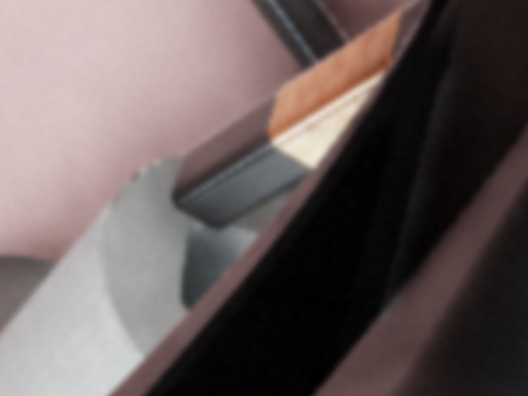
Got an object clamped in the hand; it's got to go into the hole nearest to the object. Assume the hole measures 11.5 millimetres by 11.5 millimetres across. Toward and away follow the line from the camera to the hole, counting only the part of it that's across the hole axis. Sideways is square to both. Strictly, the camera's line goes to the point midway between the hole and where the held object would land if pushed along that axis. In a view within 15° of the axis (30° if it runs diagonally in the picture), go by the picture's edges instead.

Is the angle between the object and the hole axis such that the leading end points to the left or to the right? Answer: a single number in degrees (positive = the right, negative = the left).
-10

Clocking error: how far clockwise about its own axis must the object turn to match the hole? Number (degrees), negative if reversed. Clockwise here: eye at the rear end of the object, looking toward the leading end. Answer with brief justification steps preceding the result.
Across its leading end, its midline runs from [173, 176] to [230, 207]
Matched to the hole, that would run from [172, 179] to [231, 204]
So it's rolled about 6° clockwise
So: -6

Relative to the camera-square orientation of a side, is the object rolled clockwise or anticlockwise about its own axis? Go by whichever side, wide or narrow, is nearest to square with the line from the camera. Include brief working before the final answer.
Across its leading end, its midline runs from [173, 176] to [230, 207]
Square to the camera, that would run from [184, 162] to [220, 221]
So it's rolled about 35° anticlockwise
So: Anticlockwise

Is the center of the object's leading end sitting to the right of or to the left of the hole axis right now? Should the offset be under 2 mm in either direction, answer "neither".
Left

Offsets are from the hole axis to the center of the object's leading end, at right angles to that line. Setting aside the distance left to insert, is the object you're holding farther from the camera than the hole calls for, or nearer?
Farther
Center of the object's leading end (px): [202, 191]
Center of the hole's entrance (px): [236, 278]
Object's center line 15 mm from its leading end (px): [285, 140]
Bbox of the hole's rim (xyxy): [177, 211, 292, 346]
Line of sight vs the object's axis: 38°
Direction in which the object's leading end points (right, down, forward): [-0.59, 0.42, 0.69]

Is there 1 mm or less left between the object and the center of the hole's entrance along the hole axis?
Yes
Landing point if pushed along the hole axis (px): [199, 195]
